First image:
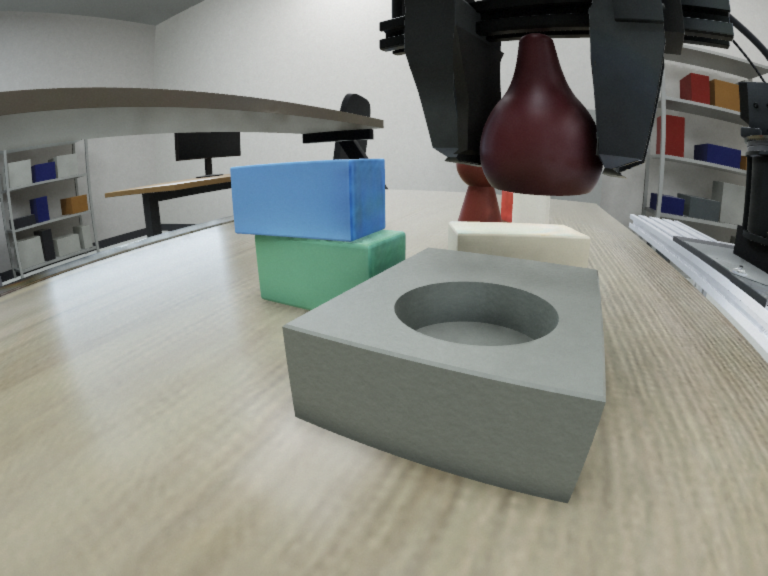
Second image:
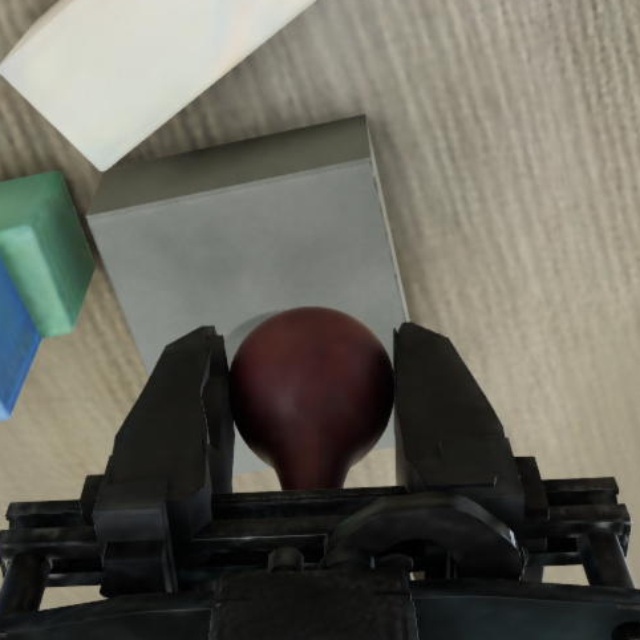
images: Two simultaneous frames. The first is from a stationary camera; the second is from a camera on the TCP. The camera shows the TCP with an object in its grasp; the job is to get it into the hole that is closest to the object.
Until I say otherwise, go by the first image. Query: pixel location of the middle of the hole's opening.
(477, 307)
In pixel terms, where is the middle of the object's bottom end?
(541, 185)
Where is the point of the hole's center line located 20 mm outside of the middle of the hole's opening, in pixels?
(482, 222)
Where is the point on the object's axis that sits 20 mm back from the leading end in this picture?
(540, 110)
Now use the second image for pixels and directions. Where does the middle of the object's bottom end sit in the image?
(311, 357)
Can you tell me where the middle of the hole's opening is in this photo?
(292, 376)
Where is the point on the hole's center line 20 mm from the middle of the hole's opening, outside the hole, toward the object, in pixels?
(290, 430)
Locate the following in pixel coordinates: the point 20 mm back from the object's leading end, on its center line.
(311, 430)
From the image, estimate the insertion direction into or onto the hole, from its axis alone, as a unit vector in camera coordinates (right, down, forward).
[-0.02, -0.50, 0.87]
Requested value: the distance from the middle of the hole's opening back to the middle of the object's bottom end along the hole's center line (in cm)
2.76
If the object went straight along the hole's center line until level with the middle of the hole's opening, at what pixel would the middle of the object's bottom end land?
(311, 286)
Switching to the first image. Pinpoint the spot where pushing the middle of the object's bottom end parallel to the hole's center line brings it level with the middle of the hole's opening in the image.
(533, 284)
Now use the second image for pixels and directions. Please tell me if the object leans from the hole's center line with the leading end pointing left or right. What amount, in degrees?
0.2° left
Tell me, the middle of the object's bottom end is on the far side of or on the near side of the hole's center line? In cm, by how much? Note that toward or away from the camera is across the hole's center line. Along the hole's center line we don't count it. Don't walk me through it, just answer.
2.57 cm to the near side
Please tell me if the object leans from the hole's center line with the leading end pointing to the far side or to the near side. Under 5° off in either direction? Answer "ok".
near side
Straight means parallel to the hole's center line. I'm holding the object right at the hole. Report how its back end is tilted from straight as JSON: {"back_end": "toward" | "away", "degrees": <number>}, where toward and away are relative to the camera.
{"back_end": "away", "degrees": 6.6}
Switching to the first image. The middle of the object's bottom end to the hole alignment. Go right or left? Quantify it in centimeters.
1.40 cm left
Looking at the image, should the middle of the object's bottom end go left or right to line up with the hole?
left
